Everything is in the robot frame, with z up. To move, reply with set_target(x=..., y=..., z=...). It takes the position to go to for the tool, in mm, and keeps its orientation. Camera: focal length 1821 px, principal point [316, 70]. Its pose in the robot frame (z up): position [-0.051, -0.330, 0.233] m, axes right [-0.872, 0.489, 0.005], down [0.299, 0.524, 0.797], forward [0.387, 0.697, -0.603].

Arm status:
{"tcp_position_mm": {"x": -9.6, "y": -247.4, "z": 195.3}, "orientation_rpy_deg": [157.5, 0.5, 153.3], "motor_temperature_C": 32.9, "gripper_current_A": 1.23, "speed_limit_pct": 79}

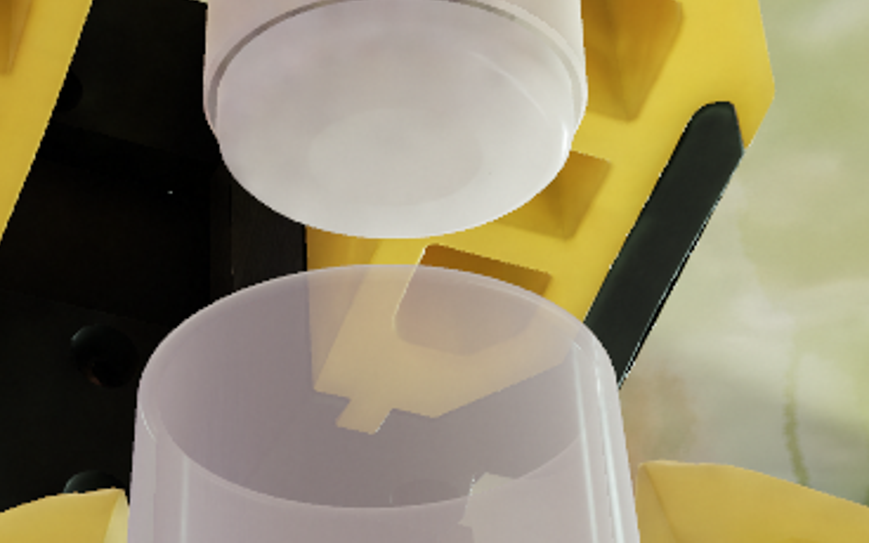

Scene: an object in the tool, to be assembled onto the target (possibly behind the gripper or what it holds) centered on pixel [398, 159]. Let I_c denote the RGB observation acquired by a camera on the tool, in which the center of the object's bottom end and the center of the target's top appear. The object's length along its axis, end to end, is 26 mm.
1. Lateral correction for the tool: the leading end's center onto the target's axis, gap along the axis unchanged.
set_target(x=-11.9, y=-248.4, z=195.3)
